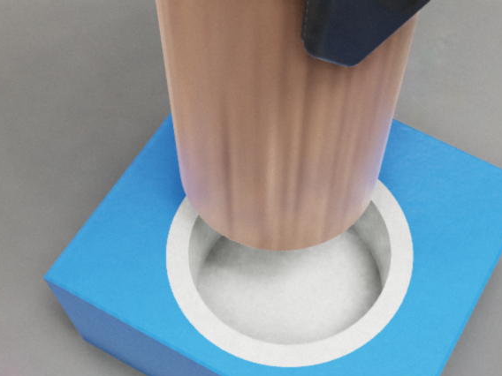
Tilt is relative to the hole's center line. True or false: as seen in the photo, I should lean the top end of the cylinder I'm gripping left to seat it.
True
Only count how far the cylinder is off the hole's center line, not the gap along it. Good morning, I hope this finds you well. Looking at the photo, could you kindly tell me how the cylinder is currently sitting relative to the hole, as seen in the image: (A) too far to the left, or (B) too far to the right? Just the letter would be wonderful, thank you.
A
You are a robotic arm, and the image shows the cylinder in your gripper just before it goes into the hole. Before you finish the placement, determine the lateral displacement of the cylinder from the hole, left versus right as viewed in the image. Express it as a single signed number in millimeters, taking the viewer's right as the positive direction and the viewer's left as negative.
-2.0 mm
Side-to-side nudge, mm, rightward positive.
2.0 mm
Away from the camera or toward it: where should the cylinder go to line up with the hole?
Toward it
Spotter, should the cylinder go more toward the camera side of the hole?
Yes
